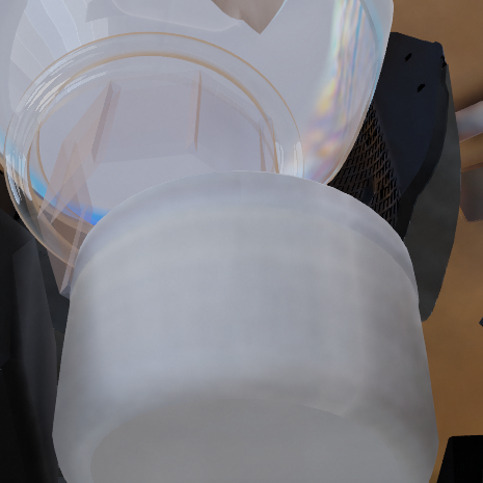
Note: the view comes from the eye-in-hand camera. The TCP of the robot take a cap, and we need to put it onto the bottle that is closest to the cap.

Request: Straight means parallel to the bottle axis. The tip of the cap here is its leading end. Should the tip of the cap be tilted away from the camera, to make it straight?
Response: Yes
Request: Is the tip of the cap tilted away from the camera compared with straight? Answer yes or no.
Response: no
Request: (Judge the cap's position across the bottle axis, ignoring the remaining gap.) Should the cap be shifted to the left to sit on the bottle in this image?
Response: Yes
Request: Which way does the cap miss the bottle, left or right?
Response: right
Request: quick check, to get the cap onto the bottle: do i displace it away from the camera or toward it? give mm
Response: away from the camera, 0.8 mm
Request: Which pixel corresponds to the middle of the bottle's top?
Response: [164, 245]
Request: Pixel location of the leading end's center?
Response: [241, 284]
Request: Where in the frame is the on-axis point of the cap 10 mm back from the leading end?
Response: [242, 386]
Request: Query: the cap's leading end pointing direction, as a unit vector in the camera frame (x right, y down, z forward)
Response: [0.04, -0.65, 0.76]
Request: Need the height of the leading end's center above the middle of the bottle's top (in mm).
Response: 5.7
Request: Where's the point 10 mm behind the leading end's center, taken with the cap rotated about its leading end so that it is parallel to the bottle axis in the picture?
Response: [242, 369]
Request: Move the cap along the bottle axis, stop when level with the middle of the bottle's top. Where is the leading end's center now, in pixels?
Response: [241, 244]
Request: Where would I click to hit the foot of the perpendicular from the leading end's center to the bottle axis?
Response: [159, 286]
